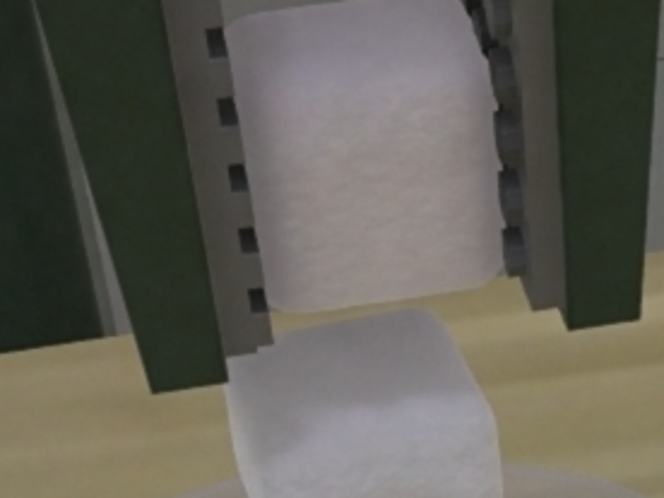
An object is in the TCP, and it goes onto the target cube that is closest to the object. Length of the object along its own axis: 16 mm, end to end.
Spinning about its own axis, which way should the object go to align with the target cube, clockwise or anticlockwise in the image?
It should go anticlockwise.
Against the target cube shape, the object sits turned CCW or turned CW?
CW
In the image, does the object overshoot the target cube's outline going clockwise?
Yes.
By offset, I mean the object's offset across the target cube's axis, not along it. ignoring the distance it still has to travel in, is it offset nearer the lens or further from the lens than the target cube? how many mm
further from the lens, 0.8 mm
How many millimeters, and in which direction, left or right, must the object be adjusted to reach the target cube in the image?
2.2 mm, left
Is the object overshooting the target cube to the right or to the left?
right
